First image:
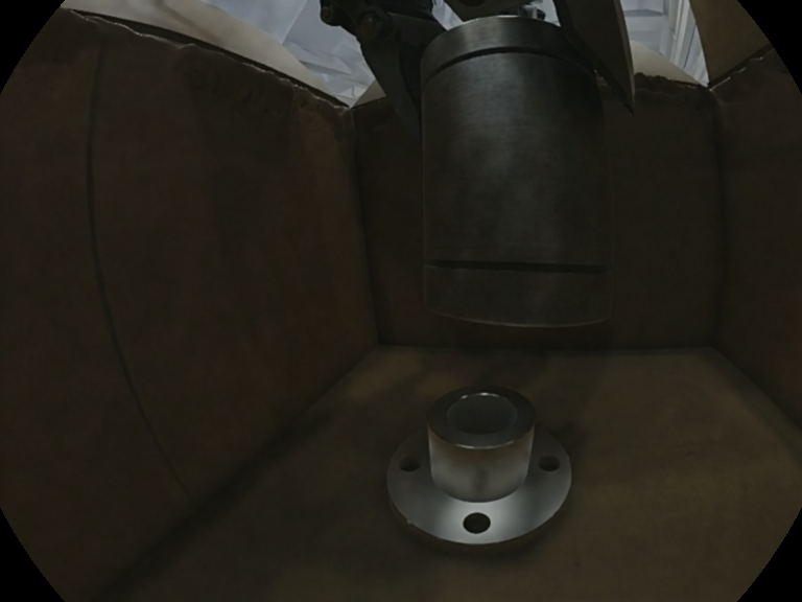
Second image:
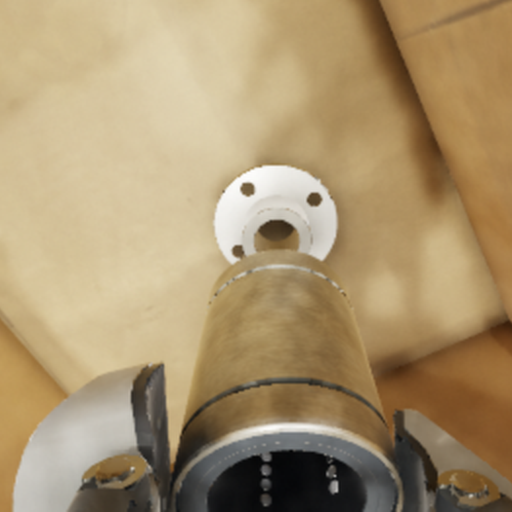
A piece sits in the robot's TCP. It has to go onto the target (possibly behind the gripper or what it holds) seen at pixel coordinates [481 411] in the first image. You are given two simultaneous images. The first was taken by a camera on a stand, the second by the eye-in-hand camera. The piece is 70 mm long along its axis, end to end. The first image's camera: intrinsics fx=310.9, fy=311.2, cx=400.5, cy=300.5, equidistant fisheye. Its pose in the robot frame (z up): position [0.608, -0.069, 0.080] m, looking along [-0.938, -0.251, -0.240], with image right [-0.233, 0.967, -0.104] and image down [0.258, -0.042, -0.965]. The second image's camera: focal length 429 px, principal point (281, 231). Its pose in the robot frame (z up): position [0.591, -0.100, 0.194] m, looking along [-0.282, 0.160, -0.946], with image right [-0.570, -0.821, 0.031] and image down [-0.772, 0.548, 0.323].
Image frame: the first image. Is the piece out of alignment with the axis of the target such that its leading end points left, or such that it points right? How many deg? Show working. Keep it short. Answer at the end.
Leading end at (517, 306)
50 mm back along its center line: (513, 126)
If it were straight, that would be at (502, 120)
The difference has a component of 12.0 px right
At about 3.63 px/mm, that's 12.0 / 3.63 = 3.3 mm
Its back end leans asin(3.3 / 50) = 4° that way, so its leading end points left
Answer: Left, 4°
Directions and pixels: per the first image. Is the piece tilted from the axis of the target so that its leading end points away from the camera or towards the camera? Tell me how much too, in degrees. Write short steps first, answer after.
If it were straight, the piece would be seen about 74° from end-on
It's seen about 81° from end-on
Its back end leans 81 - 74 = 7° away from the camera, so its leading end points towards the camera
Answer: Towards, 7°
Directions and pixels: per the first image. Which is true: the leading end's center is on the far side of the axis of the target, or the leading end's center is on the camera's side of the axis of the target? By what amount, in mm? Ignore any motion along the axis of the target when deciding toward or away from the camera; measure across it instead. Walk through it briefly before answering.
The first image: leading end at (517, 306), target at (481, 411)
The second image: leading end at (278, 310), target at (276, 241)
Let g be the gap along the axis, d the offset away from the first image's camera, and s the offset to the right in the first image
s ≈ 9.0 mm
In the first image it looks 28.0 mm out along the axis: 0.82 g + 0.58 d - 0.04 s = 28.0
In the second image it looks 25.0 mm out along the axis: 0.35 g + 0.83 d + 0.44 s = 25.0
Solving: g = 23.7 mm, d = 15.3 mm
Answer: Far side, 15.3 mm
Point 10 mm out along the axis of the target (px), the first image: (482, 378)
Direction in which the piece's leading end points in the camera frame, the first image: [0.01, 0.99, 0.15]
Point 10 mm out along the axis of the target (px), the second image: (277, 250)
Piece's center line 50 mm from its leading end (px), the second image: (284, 428)
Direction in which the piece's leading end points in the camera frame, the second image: [-0.03, -0.45, 0.89]
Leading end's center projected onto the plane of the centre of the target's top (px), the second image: (277, 281)
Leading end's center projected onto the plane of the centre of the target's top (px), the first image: (515, 382)
